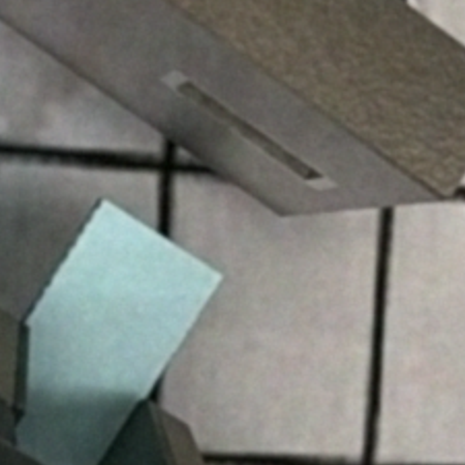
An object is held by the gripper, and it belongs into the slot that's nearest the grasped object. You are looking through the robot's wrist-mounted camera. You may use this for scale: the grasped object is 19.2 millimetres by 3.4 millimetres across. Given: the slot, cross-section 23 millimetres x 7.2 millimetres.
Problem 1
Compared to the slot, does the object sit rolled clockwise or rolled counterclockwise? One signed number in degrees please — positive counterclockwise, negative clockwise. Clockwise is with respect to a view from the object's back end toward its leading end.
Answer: -1
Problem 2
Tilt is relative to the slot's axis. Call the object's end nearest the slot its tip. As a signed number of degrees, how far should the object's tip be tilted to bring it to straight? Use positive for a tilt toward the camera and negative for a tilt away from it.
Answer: -6°
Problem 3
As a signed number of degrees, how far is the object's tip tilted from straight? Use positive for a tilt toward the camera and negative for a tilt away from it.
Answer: +6°
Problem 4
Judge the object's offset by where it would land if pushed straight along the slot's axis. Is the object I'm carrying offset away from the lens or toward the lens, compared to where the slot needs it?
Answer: It's offset toward the lens.
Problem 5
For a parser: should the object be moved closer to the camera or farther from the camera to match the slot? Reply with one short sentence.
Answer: It should be moved farther from the camera.
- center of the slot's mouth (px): (248, 132)
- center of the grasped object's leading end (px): (161, 237)
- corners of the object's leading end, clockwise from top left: (99, 197), (103, 198), (224, 276), (217, 273)
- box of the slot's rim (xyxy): [173, 80, 325, 180]
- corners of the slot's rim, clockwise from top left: (173, 87), (188, 80), (325, 177), (305, 180)
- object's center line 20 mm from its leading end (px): (80, 364)
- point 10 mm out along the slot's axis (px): (209, 192)
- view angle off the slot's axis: 75°
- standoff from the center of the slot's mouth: 2.0 cm
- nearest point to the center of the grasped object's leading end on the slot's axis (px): (172, 251)
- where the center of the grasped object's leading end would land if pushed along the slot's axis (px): (240, 114)
